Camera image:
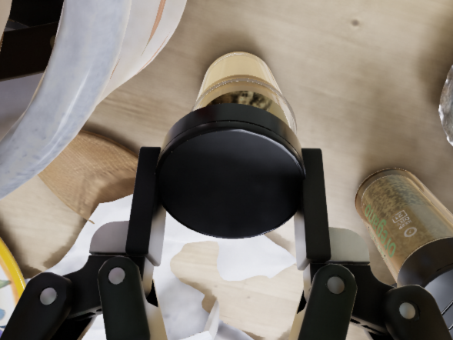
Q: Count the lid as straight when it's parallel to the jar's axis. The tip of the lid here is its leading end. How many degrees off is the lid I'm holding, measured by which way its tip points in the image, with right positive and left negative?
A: 2°
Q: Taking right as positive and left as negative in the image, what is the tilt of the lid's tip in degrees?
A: 2°
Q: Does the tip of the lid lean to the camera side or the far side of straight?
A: It leans to the camera side, by 15°.
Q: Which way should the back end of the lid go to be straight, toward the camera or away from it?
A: Toward the camera, by 15°.
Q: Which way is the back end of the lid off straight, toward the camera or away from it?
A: Away from the camera, by 15°.
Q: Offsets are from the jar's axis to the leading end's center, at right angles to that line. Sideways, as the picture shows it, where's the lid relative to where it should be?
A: Too far left
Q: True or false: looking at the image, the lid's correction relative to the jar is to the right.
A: True
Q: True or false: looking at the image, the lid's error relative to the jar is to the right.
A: False
